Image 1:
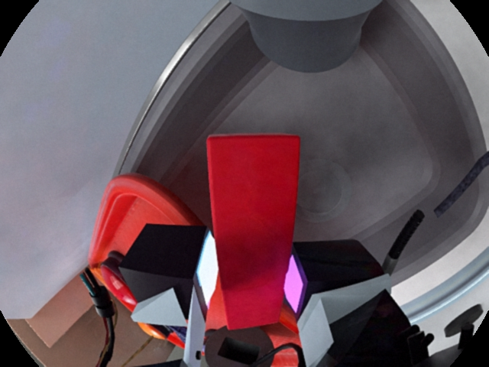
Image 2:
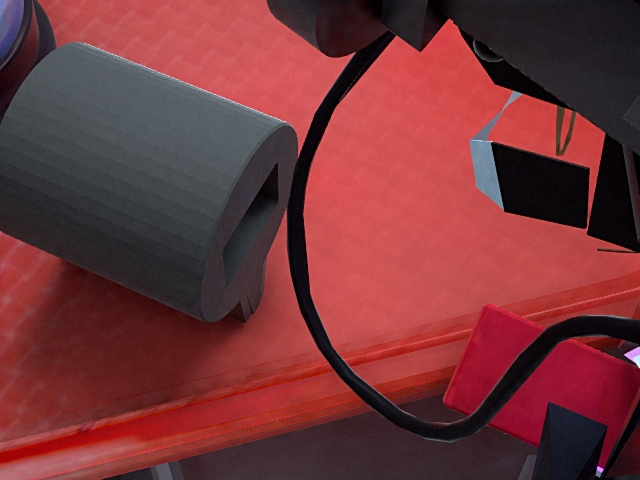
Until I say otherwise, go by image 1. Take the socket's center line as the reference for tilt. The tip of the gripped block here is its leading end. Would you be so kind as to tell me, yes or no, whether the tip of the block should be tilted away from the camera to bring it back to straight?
Yes

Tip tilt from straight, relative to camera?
6.5° toward the camera.

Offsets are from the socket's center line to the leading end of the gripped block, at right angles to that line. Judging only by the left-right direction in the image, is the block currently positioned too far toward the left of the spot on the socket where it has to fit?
No

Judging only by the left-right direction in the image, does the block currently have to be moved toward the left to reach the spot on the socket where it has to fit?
Yes

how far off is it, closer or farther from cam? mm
farther, 3.9 mm

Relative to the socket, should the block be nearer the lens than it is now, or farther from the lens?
Nearer

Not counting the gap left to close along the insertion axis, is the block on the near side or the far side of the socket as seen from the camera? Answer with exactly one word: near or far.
far

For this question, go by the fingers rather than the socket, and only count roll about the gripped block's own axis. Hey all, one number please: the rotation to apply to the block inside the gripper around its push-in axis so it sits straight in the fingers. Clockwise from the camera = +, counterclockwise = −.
9.3°

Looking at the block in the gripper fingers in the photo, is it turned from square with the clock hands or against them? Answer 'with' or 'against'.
against

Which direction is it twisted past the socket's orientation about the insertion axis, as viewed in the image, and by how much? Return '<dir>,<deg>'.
counterclockwise,28.1
